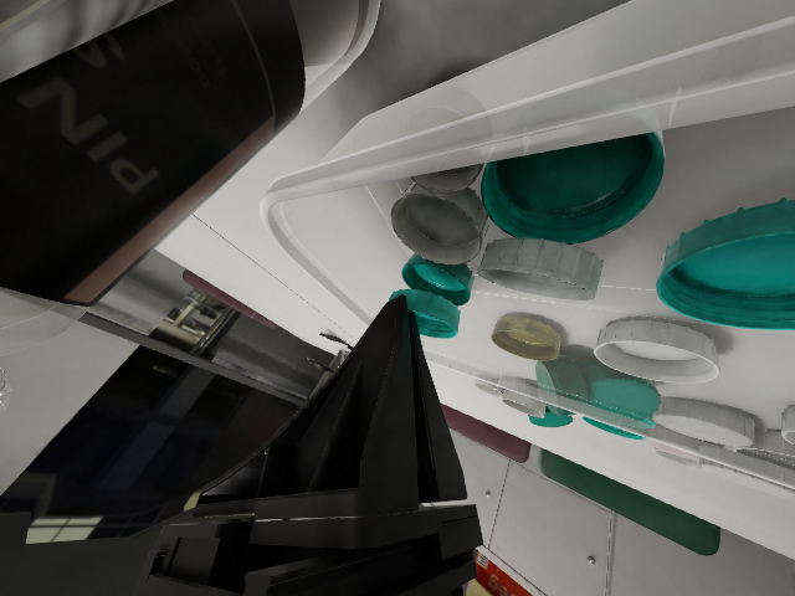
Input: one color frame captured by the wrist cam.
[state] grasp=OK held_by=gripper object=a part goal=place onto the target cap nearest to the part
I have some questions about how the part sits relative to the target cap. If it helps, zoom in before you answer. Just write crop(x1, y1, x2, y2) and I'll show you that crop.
crop(360, 220, 510, 370)
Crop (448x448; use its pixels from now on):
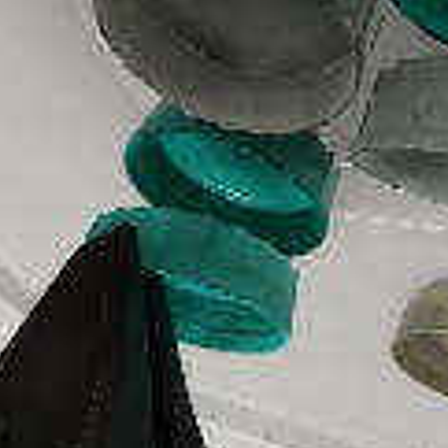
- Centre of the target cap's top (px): (220, 199)
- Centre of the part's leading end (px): (193, 253)
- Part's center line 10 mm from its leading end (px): (179, 303)
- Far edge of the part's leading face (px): (178, 284)
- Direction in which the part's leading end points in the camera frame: [0.29, -0.89, 0.35]
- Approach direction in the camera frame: [0.44, -0.82, 0.37]
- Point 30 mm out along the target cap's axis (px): (155, 335)
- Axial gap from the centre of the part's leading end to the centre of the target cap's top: 12.6 mm
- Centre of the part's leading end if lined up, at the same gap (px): (194, 253)
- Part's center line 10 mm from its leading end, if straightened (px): (171, 299)
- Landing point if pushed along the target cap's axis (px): (219, 199)
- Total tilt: 9°
